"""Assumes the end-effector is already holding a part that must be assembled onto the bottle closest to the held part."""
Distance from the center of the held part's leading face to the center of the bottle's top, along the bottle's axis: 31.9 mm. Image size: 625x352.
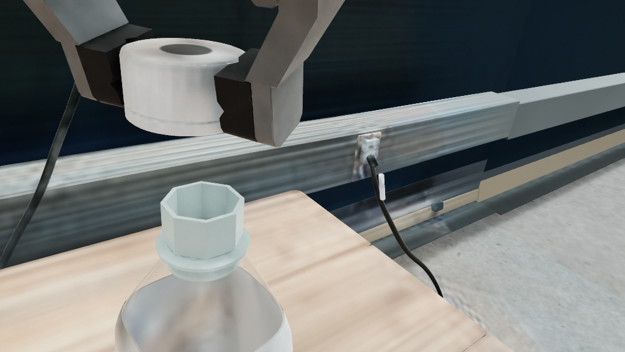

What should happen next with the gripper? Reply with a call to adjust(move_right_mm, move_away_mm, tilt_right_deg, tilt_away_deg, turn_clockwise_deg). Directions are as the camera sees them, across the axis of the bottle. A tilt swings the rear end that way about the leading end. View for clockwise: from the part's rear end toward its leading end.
adjust(3.9, 8.1, 0, 0, 0)
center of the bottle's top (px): [203, 200]
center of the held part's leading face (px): [188, 114]
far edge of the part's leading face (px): [188, 96]
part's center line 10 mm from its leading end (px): [187, 78]
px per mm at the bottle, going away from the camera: 1.6
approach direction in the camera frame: [-0.10, 0.89, 0.45]
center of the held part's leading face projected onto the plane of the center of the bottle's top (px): [191, 213]
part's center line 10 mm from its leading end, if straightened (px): [187, 78]
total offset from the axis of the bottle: 9.0 mm
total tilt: 0 degrees
